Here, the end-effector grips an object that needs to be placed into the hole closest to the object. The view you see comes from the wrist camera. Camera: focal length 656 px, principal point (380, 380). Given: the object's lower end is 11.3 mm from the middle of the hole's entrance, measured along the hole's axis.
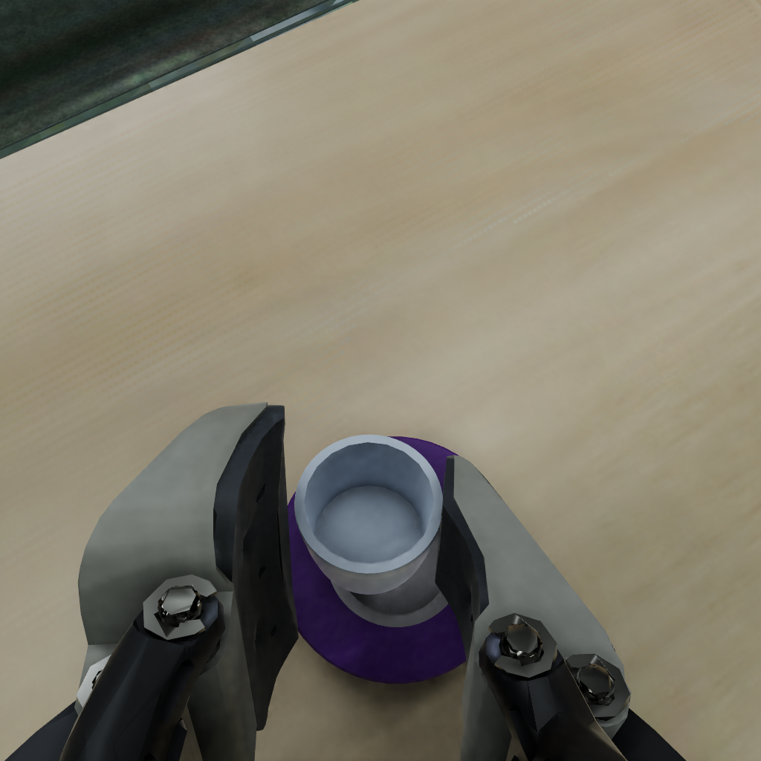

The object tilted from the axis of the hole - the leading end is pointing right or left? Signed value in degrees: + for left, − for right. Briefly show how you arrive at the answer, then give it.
Leading end at (369, 540)
20 mm back along its center line: (369, 505)
If it were straight, that would be at (369, 528)
The difference has a component of 0.1 px left
At about 5.05 px/mm, that's 0.1 / 5.05 = 0.0 mm
Its back end leans asin(0.0 / 20) = 0° that way
Final answer: 0
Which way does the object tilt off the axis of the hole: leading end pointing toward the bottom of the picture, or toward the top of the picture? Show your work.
Leading end at (369, 540)
20 mm back along its center line: (369, 505)
If it were straight, that would be at (369, 528)
The difference has a component of 23.4 px toward the top of the picture
At about 5.1 px/mm, that's 23.4 / 5.1 = 4.6 mm
Its back end leans asin(4.6 / 20) = 13° that way, so its leading end points toward the bottom of the picture
Final answer: Down
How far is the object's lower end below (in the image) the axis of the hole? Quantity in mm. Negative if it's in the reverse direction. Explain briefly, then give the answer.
Leading end at (369, 540), hole at (396, 552)
Gap along the axis ≈ 11.3 mm
Pushed straight in, it lands at (369, 545)
Its miss has a component of 6.6 px toward the top of the picture
Scale that way ≈ 4.26 px/mm
Offset = 6.6 / 4.26 = 1.5 mm
Final answer: -1.5
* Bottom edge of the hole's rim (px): (396, 615)
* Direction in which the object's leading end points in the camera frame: [-0.01, 0.55, 0.83]
